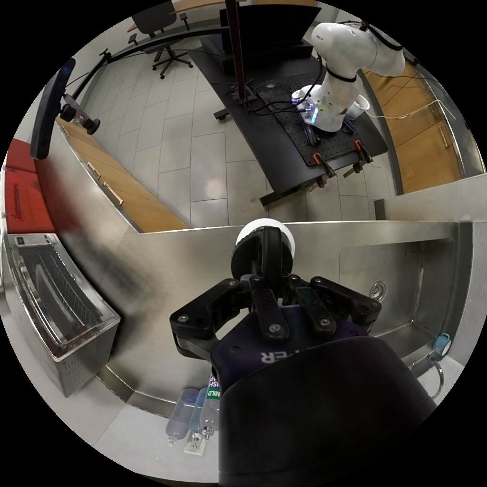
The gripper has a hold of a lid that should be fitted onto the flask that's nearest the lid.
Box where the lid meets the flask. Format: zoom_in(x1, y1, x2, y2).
zoom_in(170, 160, 300, 290)
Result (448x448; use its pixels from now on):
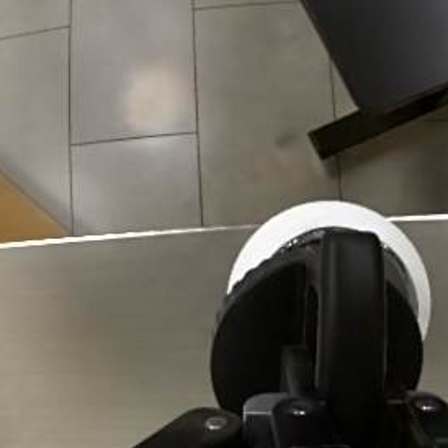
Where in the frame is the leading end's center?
(310, 345)
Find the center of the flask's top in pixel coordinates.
(336, 311)
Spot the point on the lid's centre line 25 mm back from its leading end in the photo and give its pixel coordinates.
(323, 370)
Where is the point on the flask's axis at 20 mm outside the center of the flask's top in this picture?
(341, 316)
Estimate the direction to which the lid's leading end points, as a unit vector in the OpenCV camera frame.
[-0.07, -0.21, 0.98]
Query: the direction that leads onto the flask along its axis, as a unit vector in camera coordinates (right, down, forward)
[0.05, -0.05, 1.00]
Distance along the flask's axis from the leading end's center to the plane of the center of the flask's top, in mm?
Can't tell exactly from nearly end-on: about 9 to 32 mm. A side view would settle it.
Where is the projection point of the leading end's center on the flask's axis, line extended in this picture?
(341, 316)
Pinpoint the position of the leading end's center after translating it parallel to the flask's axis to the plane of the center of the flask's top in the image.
(308, 338)
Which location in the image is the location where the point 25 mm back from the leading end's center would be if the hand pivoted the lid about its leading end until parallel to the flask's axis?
(313, 357)
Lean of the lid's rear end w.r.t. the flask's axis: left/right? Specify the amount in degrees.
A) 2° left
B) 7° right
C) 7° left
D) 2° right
B
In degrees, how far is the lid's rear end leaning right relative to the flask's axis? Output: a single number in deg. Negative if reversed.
7
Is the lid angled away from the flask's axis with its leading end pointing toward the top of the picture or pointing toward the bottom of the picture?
Up
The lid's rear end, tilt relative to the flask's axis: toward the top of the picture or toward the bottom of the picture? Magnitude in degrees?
Down, 9°
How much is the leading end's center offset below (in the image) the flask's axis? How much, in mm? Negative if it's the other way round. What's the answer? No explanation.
10
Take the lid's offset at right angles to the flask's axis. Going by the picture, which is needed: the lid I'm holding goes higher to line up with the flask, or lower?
higher
